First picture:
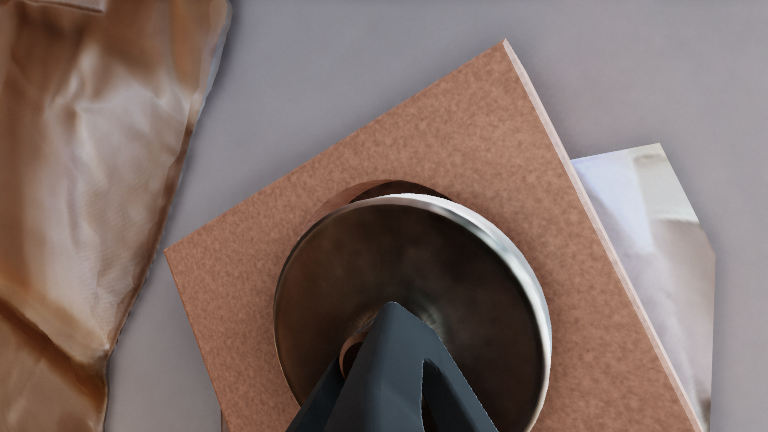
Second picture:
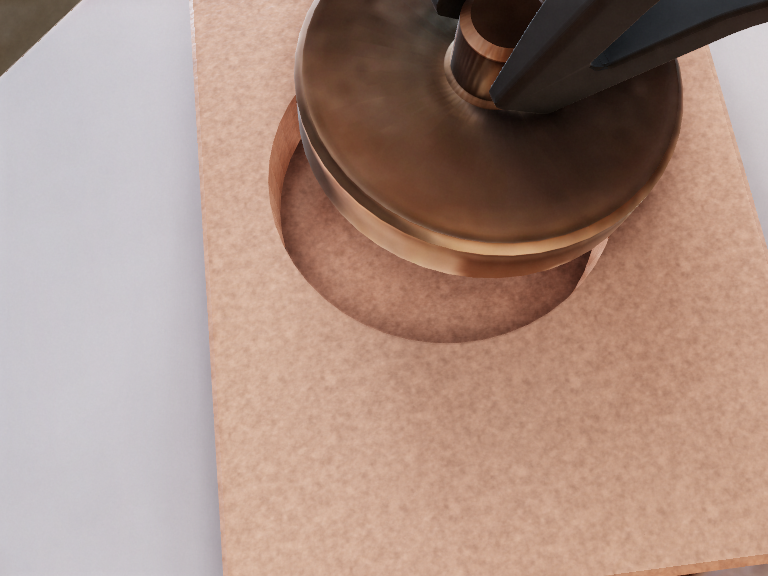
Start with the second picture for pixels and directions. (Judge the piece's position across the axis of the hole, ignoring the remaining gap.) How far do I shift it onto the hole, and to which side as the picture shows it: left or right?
4.6 mm to the left
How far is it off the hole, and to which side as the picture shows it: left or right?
4.6 mm to the right
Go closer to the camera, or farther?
Closer.
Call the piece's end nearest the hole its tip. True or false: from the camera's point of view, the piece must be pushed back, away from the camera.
False
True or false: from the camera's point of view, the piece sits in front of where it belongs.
False
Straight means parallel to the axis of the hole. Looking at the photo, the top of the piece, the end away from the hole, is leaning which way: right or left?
right
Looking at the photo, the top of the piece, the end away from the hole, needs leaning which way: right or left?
left
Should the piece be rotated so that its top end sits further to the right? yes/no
no
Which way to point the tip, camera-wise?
Away from the camera.
